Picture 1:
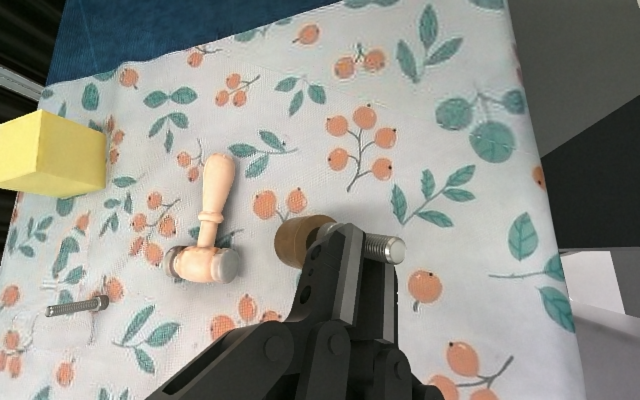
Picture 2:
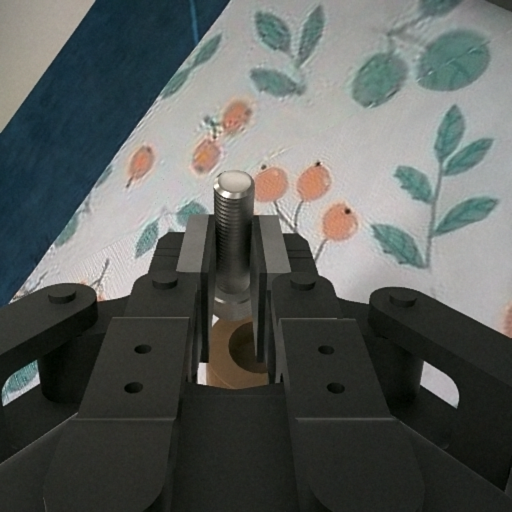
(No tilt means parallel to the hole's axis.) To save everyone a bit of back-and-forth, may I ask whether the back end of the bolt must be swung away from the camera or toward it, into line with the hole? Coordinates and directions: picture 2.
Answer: Away

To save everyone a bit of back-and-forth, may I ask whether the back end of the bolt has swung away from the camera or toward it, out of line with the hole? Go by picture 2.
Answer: Toward

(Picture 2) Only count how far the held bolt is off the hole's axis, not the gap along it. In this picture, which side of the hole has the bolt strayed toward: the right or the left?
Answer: It has strayed toward the left.

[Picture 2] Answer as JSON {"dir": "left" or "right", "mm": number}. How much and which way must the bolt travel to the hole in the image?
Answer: {"dir": "right", "mm": 9.5}

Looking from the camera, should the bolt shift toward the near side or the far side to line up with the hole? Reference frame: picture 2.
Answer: Far side

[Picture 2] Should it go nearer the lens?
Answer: No

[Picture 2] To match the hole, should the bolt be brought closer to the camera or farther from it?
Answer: Farther
